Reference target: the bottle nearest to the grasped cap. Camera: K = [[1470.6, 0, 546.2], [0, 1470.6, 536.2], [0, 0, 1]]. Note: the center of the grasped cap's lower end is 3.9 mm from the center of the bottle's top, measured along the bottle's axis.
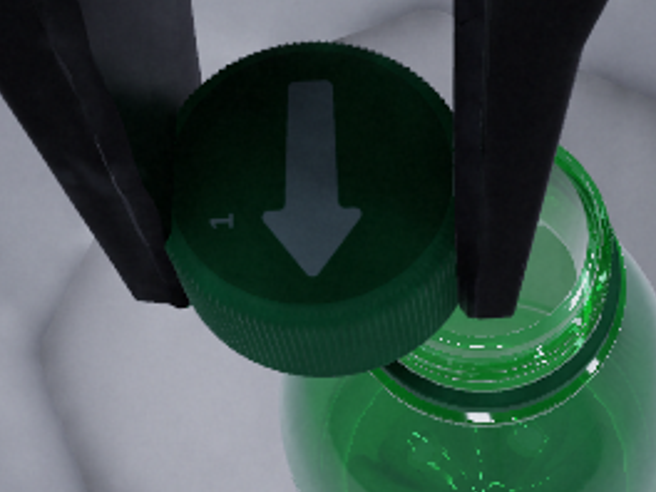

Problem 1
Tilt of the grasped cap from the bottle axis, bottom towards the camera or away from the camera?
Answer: towards

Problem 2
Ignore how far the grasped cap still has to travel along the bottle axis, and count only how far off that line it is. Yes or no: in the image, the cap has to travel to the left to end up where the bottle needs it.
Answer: No

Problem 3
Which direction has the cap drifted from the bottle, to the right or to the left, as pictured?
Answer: It has drifted to the left.
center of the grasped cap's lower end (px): [327, 238]
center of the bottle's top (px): [482, 233]
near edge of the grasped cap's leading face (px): [346, 377]
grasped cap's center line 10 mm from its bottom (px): [315, 188]
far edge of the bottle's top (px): [464, 120]
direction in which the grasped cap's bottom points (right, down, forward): [-0.02, 0.27, 0.96]
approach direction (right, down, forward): [-0.04, 0.17, 0.99]
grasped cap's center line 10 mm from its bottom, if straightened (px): [316, 199]
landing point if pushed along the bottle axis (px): [331, 252]
